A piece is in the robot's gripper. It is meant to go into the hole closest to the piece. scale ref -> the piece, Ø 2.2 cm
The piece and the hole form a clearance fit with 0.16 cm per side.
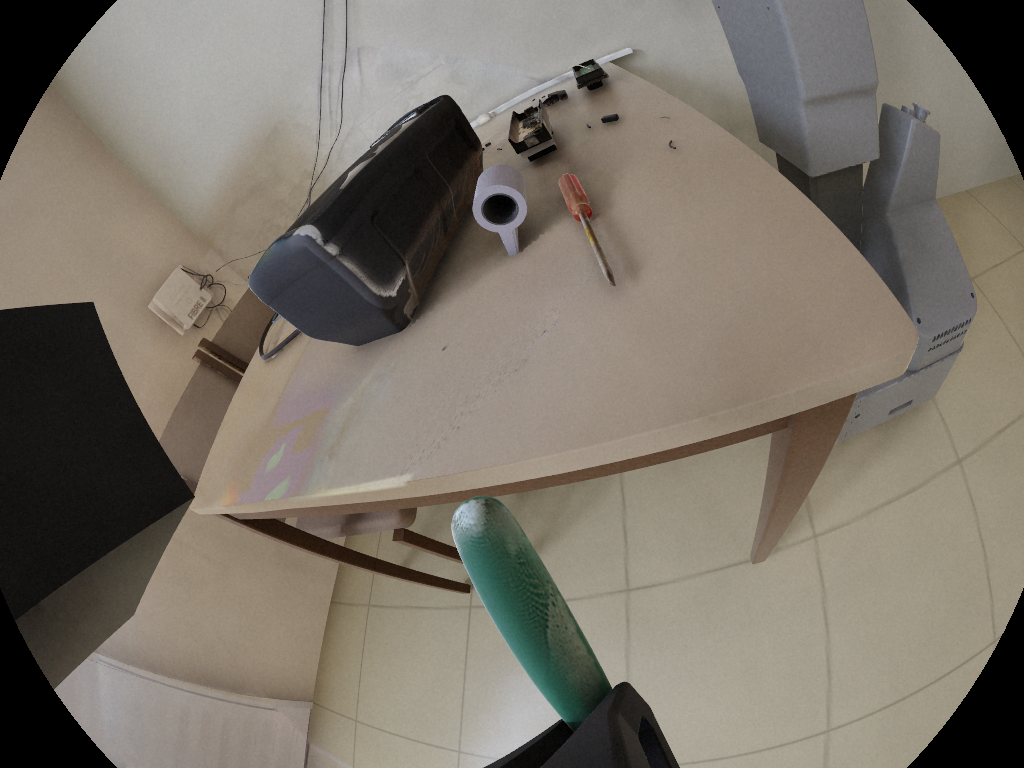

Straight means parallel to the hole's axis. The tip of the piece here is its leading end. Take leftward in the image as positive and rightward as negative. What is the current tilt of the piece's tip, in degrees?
28°
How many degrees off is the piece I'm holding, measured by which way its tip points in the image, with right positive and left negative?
-28°
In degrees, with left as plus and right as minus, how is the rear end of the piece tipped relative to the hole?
-28°
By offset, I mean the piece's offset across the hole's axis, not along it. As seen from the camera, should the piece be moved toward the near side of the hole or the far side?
far
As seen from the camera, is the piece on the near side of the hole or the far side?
near
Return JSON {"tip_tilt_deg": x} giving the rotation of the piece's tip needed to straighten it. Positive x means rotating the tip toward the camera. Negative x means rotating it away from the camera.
{"tip_tilt_deg": 3}
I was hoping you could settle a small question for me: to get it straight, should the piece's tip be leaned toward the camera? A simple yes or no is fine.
Yes
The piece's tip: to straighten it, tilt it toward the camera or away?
Toward, by 3°.
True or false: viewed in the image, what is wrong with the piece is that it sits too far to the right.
False
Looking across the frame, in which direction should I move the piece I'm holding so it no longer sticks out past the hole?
To the right.
